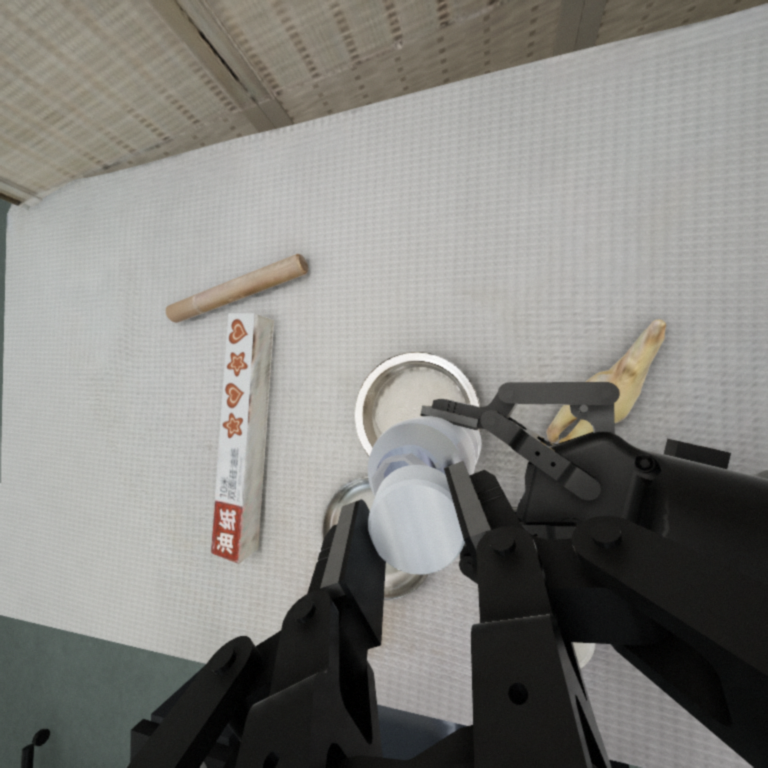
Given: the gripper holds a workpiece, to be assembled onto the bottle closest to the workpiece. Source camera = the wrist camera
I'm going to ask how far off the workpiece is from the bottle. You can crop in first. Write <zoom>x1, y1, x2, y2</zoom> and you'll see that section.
<zoom>330, 420, 520, 610</zoom>
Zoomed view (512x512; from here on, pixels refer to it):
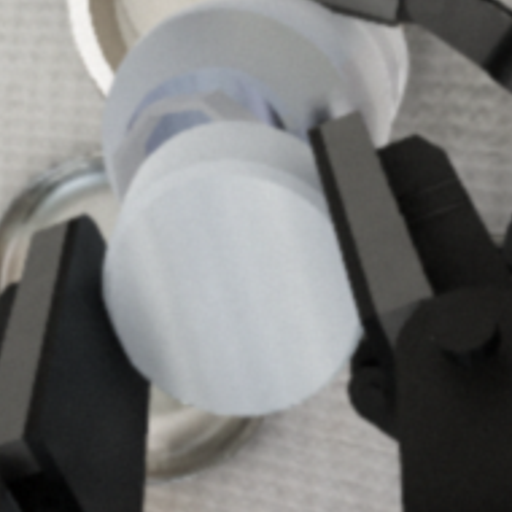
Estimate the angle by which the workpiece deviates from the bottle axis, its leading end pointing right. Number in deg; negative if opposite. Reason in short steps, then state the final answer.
Leading end at (237, 235)
10 mm back along its center line: (234, 269)
If it were straight, that would be at (219, 258)
The difference has a component of 14.5 px right
At about 7.98 px/mm, that's 14.5 / 7.98 = 1.8 mm
Its rear end leans asin(1.8 / 10) = 10° that way, so its leading end points left
Final answer: -10
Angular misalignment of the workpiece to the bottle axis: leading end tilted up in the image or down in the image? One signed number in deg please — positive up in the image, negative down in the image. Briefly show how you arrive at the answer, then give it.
Leading end at (237, 235)
10 mm back along its center line: (234, 269)
If it were straight, that would be at (219, 258)
The difference has a component of 9.8 px down in the image
At about 8.24 px/mm, that's 9.8 / 8.24 = 1.2 mm
Its rear end leans asin(1.2 / 10) = 7° that way, so its leading end points up in the image
Final answer: 7
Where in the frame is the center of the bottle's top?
(185, 178)
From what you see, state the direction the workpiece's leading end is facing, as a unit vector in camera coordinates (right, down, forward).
[0.13, -0.08, 0.99]
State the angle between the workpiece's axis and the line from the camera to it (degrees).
23°
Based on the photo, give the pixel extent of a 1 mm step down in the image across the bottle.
6.2
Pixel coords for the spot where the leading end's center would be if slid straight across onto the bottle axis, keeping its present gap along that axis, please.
(134, 222)
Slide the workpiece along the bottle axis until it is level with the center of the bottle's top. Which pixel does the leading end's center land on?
(272, 188)
